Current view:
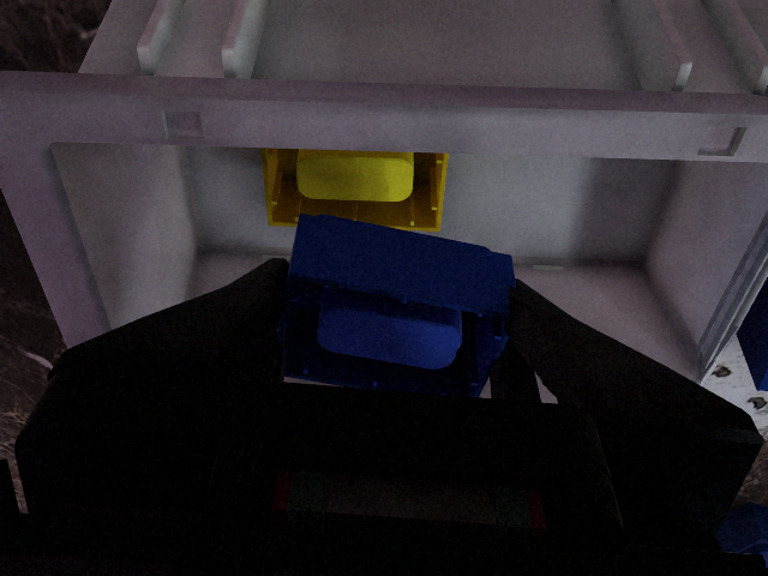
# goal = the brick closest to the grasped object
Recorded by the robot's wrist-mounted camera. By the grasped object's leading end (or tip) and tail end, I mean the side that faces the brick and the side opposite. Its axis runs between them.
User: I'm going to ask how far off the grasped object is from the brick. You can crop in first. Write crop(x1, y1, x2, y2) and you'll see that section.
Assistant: crop(170, 50, 590, 470)
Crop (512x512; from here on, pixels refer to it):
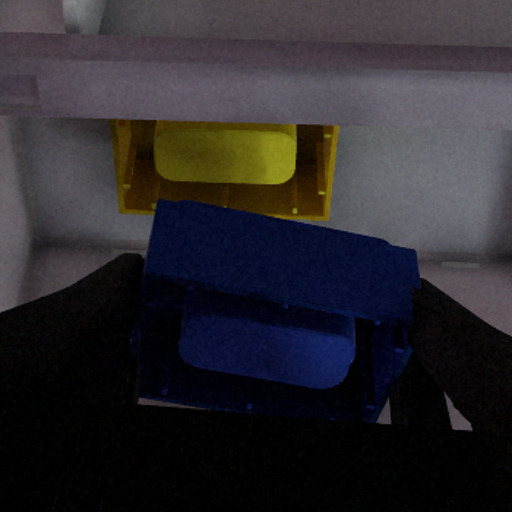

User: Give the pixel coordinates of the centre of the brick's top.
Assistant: x=224, y=164

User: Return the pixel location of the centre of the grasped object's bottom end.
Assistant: x=269, y=269

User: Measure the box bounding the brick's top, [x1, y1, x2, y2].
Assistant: [105, 98, 342, 221]

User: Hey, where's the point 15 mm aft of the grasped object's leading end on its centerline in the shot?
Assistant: x=267, y=325

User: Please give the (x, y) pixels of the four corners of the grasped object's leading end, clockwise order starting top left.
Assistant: x=172, y=195, x=397, y=240, x=355, y=335, x=150, y=297

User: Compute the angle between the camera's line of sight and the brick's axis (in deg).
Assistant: 40

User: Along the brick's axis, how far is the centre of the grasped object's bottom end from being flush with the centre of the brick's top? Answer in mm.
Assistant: 31 mm

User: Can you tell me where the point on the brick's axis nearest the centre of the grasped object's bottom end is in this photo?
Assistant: x=217, y=269

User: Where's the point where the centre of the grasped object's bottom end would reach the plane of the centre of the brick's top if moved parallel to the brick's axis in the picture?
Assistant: x=271, y=163

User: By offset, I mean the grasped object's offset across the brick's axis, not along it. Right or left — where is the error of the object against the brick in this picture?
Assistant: Right

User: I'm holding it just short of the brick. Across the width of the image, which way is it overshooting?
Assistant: To the right.

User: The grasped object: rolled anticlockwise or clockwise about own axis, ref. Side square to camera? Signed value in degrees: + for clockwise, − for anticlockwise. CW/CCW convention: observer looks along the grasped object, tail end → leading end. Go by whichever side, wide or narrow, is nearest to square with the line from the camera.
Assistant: +12

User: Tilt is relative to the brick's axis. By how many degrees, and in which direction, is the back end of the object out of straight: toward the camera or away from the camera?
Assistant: 4°, toward the camera

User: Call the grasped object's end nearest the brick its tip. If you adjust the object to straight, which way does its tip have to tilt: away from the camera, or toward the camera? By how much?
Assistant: Toward the camera, 4 degrees

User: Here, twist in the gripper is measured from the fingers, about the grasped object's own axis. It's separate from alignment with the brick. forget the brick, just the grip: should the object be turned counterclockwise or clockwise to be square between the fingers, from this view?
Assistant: counterclockwise

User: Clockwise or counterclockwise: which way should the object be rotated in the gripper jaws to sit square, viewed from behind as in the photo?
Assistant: Counterclockwise

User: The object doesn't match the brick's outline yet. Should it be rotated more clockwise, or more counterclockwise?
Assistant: It should be rotated more counterclockwise.

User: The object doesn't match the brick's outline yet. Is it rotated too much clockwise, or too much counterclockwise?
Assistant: It's rotated too much clockwise.

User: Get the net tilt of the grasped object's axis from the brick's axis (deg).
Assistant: 4
